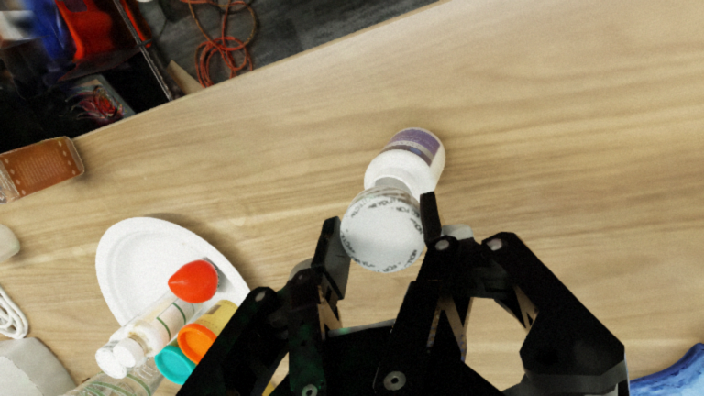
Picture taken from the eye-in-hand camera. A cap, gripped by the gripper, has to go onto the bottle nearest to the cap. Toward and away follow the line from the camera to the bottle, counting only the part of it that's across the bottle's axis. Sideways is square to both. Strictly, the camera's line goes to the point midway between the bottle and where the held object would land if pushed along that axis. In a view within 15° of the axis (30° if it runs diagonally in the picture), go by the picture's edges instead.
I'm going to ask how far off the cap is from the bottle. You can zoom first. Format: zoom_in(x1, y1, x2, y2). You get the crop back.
zoom_in(310, 80, 490, 260)
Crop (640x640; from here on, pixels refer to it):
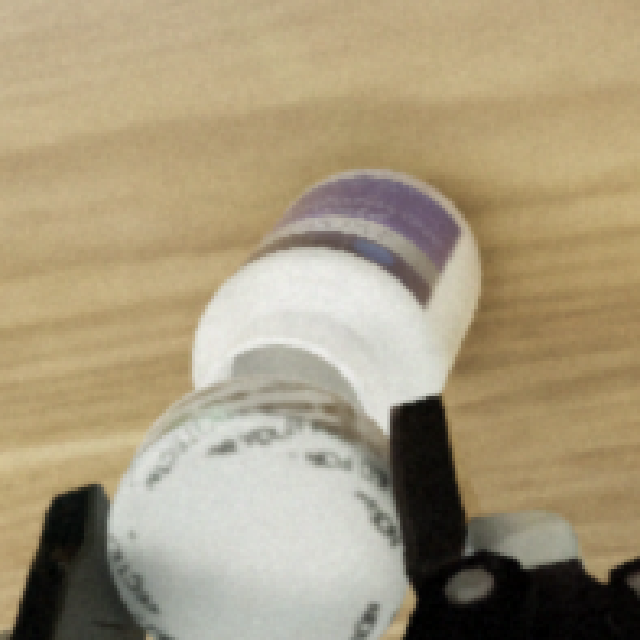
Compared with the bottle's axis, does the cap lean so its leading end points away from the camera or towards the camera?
away
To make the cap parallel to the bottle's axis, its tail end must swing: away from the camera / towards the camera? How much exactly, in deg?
6.4° away
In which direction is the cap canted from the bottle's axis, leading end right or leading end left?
left
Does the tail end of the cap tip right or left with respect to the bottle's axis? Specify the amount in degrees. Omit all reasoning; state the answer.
6.2° right
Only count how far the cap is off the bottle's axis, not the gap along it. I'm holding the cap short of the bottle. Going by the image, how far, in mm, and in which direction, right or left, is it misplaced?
4.3 mm, right
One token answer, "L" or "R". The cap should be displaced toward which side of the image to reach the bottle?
L
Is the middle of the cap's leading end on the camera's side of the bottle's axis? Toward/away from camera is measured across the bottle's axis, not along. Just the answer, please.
yes
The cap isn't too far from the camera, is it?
No, it isn't.
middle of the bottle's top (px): [283, 421]
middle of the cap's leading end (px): [269, 501]
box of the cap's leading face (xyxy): [132, 370, 411, 622]
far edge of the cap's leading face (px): [208, 607]
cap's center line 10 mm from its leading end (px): [261, 532]
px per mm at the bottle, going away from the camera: 5.1
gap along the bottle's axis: 47.0 mm
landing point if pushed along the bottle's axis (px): [341, 373]
